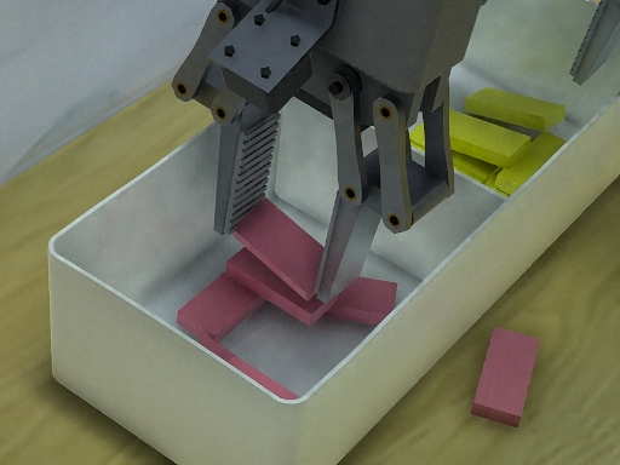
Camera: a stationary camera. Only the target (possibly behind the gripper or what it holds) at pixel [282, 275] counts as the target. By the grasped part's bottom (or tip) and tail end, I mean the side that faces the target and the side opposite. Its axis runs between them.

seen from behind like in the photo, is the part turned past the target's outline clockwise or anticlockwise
clockwise
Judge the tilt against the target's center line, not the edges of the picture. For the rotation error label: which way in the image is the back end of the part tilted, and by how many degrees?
Left, 9°
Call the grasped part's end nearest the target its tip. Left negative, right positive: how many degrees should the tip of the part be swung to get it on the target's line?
-9°
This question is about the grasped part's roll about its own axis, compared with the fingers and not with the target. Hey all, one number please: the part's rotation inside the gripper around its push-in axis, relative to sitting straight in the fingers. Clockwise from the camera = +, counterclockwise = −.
8°
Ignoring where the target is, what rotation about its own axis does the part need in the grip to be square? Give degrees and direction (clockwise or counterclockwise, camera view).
8° counterclockwise
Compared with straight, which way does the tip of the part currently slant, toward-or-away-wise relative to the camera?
Away from the camera
